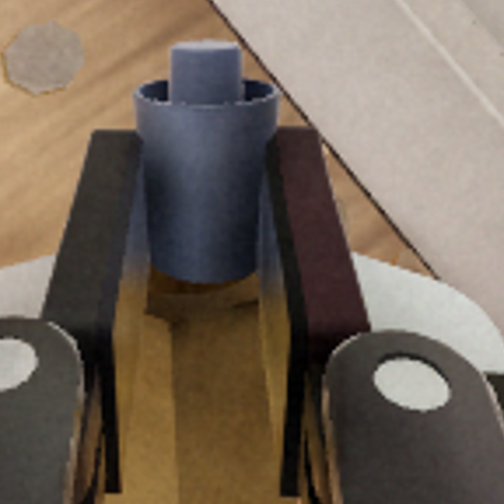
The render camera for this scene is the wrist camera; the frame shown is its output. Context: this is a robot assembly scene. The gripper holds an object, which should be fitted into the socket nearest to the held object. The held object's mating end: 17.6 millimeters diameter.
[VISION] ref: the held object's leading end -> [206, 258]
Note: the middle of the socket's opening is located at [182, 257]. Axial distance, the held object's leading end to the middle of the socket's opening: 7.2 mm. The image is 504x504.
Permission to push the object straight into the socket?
Not yet. Shift the object 3.5 mm to the left and 15.3 mm further from the camera. Then push it straight in.
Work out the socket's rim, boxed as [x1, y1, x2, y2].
[105, 226, 259, 294]
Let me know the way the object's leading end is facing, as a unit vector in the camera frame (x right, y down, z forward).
[0.03, 0.97, 0.24]
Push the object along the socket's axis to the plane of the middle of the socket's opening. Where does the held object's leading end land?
[208, 307]
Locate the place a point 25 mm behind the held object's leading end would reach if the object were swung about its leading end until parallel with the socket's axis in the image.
[199, 72]
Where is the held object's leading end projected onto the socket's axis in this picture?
[180, 213]
